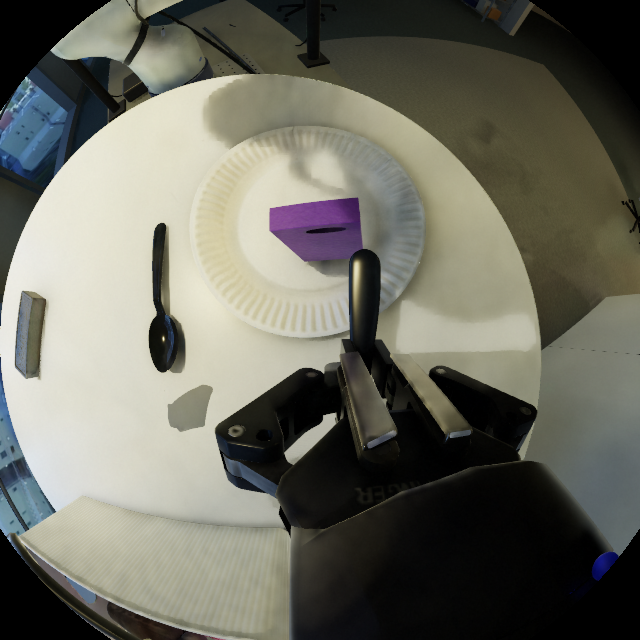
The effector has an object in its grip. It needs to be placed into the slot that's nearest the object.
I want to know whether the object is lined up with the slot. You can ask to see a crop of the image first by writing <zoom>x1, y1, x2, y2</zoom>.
<zoom>260, 170, 460, 370</zoom>
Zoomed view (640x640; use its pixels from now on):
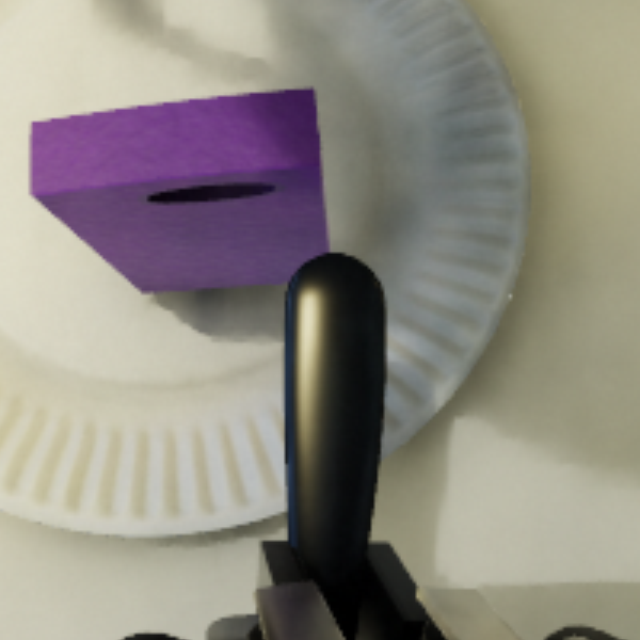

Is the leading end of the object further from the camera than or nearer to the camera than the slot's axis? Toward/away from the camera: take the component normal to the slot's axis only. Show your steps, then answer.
Leading end at (334, 253), slot at (210, 193)
Gap along the axis ≈ 10.9 mm
Pushed straight in, it lands at (330, 202)
Its miss has a component of 15.4 px further from the camera
Scale that way ≈ 1.67 px/mm
Offset = 15.4 / 1.67 = 9.2 mm
Answer: Further

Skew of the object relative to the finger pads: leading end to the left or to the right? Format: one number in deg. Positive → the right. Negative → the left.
1

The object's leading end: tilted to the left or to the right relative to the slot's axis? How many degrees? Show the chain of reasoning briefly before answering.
Leading end at (334, 253)
50 mm back along its center line: (331, 505)
If it were straight, that would be at (348, 505)
The difference has a component of 17.1 px to the left
At about 5.11 px/mm, that's 17.1 / 5.11 = 3.3 mm
Its back end leans asin(3.3 / 50) = 4° that way, so its leading end points to the right
Answer: 4 degrees right

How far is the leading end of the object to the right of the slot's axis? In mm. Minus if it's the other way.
23.4

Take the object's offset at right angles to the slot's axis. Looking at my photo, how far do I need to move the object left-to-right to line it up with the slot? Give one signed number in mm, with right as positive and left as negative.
-23.4 mm

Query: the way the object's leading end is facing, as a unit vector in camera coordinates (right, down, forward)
[0.03, -1.00, -0.01]

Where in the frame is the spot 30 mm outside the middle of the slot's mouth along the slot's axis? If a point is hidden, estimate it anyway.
(217, 345)
